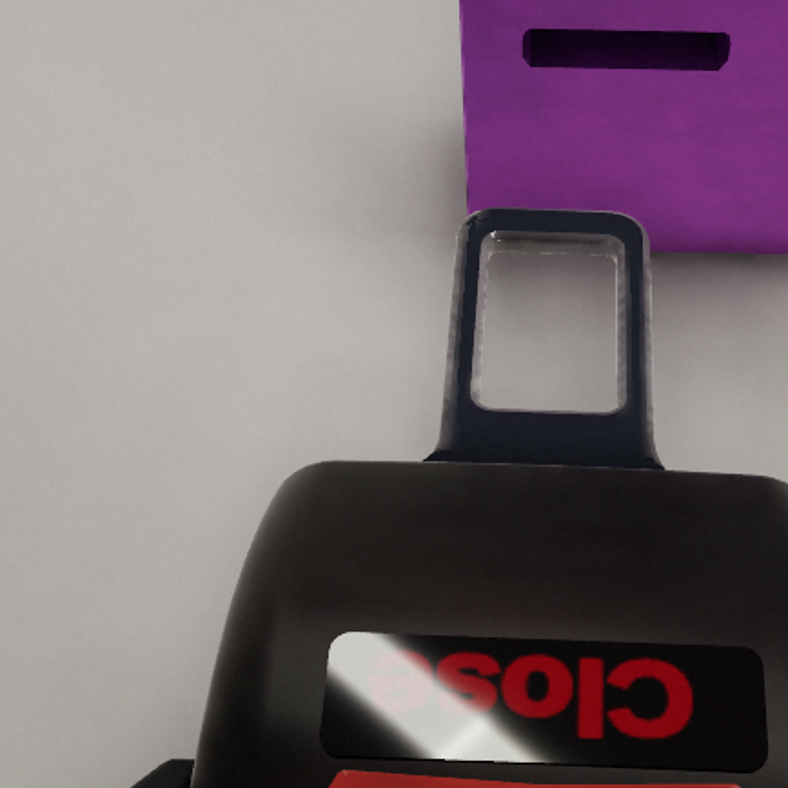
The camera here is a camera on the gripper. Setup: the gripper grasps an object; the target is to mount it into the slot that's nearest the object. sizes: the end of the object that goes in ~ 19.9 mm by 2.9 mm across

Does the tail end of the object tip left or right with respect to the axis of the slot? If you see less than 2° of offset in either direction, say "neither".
neither
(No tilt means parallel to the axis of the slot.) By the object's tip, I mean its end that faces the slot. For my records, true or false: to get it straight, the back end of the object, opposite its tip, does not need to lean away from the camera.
False
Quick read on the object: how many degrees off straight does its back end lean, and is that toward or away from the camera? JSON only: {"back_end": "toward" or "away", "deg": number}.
{"back_end": "toward", "deg": 9}
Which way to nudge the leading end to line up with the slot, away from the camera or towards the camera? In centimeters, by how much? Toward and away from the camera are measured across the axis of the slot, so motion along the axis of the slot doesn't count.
towards, 0.39 cm
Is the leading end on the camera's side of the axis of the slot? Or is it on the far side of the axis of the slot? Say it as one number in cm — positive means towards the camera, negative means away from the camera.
-0.39
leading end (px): (553, 216)
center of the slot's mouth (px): (625, 50)
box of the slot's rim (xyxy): [521, 28, 732, 71]
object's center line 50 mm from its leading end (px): (541, 612)
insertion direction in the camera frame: [0.01, -0.89, 0.45]
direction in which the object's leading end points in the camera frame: [0.03, -0.81, 0.58]
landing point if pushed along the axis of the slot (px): (554, 78)
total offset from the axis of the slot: 0.87 cm
